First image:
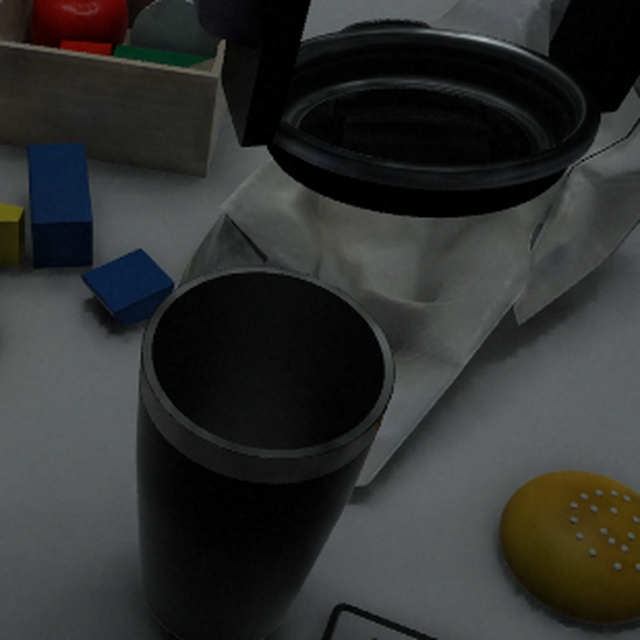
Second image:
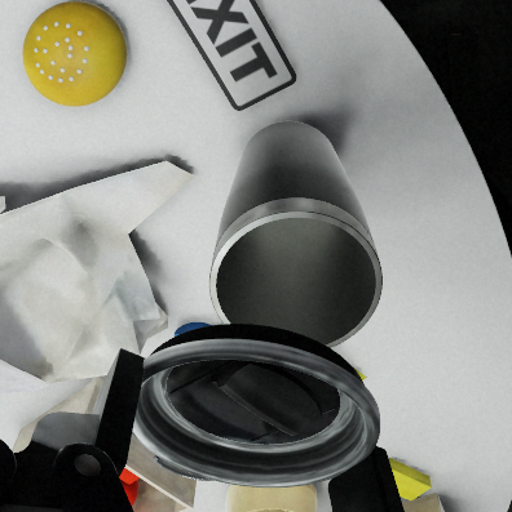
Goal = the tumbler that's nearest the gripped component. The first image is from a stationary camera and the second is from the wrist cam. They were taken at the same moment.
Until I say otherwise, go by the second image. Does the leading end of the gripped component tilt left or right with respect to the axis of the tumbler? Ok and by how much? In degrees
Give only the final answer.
Right, 5°
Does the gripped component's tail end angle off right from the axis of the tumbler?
No
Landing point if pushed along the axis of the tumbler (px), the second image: (259, 259)
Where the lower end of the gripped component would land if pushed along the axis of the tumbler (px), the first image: (340, 362)
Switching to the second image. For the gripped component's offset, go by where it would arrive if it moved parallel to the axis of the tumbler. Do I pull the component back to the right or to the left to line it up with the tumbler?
right
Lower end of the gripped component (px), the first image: (410, 143)
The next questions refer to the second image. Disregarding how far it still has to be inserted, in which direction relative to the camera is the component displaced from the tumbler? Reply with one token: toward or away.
toward
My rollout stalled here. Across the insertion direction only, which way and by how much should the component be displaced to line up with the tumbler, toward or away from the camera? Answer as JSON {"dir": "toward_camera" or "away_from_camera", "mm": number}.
{"dir": "away_from_camera", "mm": 14.4}
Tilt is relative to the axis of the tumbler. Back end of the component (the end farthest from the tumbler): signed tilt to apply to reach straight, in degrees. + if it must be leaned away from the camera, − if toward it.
-10°
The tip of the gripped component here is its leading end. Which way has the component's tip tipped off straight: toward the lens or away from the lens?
Toward the lens, by 10°.
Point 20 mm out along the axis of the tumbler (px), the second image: (297, 319)
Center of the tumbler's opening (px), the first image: (267, 354)
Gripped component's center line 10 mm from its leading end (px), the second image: (248, 426)
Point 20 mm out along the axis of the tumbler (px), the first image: (278, 305)
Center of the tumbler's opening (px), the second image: (296, 289)
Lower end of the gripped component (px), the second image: (253, 397)
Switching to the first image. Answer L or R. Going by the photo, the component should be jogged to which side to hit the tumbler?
L
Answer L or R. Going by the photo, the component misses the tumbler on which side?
R
